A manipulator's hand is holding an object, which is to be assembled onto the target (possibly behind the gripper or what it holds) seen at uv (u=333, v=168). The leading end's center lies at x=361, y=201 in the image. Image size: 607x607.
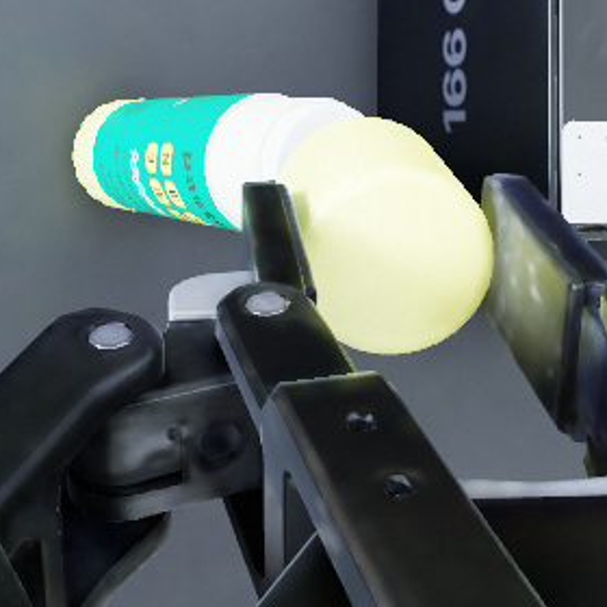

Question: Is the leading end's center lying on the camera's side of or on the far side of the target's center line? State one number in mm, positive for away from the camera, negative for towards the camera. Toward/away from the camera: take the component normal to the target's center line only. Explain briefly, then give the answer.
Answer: Leading end at x=361, y=201, target at x=333, y=168
Gap along the axis ≈ 11.6 mm
Pushed straight on, it lands at x=326, y=196
Its miss has a component of 4.5 px towards the camera
Scale that way ≈ 4.58 px/mm
Offset = 4.5 / 4.58 = 1.0 mm
Answer: -1.0
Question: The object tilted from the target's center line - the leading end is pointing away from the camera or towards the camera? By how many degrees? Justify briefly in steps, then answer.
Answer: Leading end at x=361, y=201
20 mm back along its center line: x=383, y=243
If it were straight, that would be at x=431, y=209
The difference has a component of 36.5 px towards the camera
At about 5.2 px/mm, that's 36.5 / 5.2 = 7.0 mm
Its tail end leans asin(7.0 / 20) = 20° that way, so its leading end points away from the camera
Answer: away, 20°
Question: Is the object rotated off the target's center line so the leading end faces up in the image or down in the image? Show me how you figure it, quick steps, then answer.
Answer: Leading end at x=361, y=201
20 mm back along its center line: x=383, y=243
If it were straight, that would be at x=431, y=209
The difference has a component of 38.1 px down in the image
At about 6.32 px/mm, that's 38.1 / 6.32 = 6.0 mm
Its tail end leans asin(6.0 / 20) = 17° that way, so its leading end points up in the image
Answer: up
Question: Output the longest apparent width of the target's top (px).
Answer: 133 px
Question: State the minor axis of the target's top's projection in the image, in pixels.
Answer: 113 px
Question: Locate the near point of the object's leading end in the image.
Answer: x=276, y=183
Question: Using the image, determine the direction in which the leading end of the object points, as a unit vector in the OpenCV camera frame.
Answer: [-0.01, -0.23, 0.97]
